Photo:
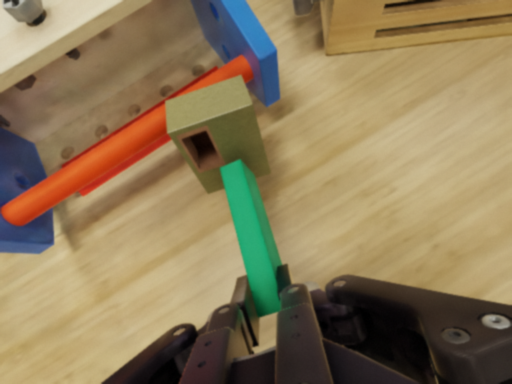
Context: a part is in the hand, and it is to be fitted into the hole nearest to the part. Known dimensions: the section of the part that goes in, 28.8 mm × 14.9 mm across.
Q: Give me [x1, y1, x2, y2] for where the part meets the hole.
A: [120, 30, 430, 340]
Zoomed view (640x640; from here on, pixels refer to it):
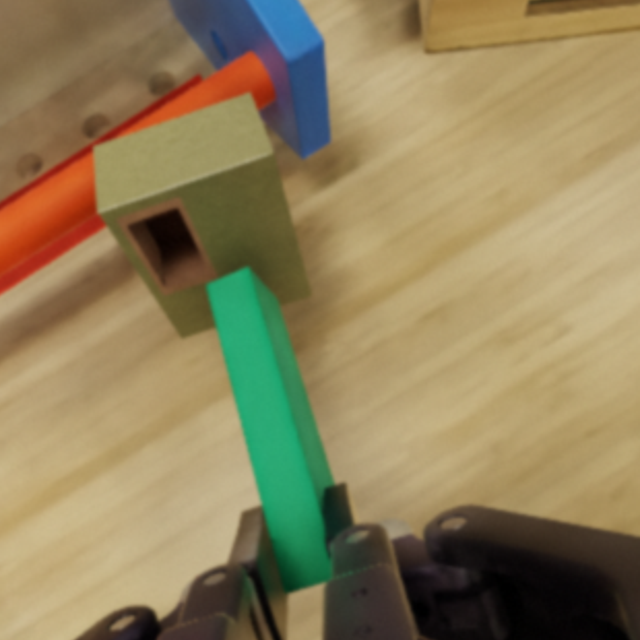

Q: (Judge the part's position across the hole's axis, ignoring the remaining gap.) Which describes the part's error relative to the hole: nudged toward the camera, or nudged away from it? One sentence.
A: It's nudged away from the camera.

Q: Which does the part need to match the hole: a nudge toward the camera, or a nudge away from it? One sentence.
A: It needs a nudge toward the camera.

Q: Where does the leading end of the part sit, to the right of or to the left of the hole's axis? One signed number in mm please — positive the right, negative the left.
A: 19.5

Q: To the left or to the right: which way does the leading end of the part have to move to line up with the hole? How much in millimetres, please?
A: left, 19.5 mm

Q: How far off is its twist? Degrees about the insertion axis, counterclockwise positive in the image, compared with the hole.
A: +10

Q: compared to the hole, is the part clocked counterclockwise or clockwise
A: counterclockwise

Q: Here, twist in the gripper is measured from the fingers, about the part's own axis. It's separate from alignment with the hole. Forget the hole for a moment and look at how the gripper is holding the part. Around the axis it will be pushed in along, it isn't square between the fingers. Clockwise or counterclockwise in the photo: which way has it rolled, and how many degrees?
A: counterclockwise, 9 degrees

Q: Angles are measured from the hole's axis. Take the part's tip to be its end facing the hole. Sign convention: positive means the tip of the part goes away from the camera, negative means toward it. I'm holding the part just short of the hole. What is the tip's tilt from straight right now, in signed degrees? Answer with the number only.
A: -14

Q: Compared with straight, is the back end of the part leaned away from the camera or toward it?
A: Away from the camera

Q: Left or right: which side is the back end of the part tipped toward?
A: Right

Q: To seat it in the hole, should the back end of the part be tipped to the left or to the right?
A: left
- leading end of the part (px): (243, 291)
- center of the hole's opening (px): (171, 250)
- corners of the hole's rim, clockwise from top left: (125, 225), (177, 207), (210, 273), (165, 288)
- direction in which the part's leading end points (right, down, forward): [-0.27, -0.89, 0.37]

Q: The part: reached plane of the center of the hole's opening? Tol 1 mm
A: no
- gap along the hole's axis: 8.2 mm
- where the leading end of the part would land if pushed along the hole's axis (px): (238, 273)
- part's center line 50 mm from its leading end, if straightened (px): (278, 425)
